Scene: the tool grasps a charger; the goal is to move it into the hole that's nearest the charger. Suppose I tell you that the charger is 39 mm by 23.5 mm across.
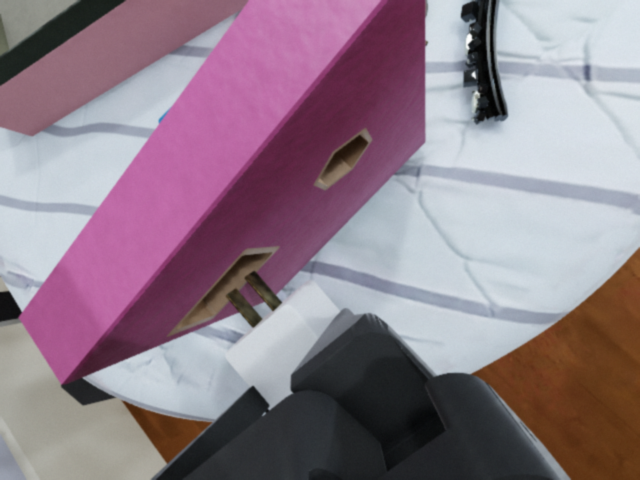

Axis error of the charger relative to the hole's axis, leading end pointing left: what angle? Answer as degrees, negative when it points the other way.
+1
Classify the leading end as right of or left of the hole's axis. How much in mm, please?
right, 5 mm
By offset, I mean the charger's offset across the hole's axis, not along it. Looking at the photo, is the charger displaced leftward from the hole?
No
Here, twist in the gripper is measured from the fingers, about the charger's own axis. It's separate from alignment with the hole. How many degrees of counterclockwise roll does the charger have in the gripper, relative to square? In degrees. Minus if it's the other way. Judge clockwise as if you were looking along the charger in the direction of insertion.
+16
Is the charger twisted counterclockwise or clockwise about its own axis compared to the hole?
counterclockwise
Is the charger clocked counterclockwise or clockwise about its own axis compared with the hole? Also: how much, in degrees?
counterclockwise, 11°
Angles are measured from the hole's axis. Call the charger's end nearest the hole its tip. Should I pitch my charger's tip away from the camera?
Yes.
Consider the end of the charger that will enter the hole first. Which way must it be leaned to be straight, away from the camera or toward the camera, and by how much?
Away from the camera, 10°
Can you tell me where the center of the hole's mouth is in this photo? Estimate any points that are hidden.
(226, 289)
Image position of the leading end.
(239, 282)
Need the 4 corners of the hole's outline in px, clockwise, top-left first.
(242, 255), (273, 252), (214, 315), (174, 330)
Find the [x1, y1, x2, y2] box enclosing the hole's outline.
[174, 252, 273, 330]
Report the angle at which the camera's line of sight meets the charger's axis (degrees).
85°
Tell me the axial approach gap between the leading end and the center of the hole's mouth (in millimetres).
1 mm
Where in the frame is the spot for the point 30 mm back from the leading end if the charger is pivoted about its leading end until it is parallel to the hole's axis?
(290, 342)
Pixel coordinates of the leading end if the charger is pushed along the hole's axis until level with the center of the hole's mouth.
(237, 280)
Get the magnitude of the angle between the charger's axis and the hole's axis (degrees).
10°
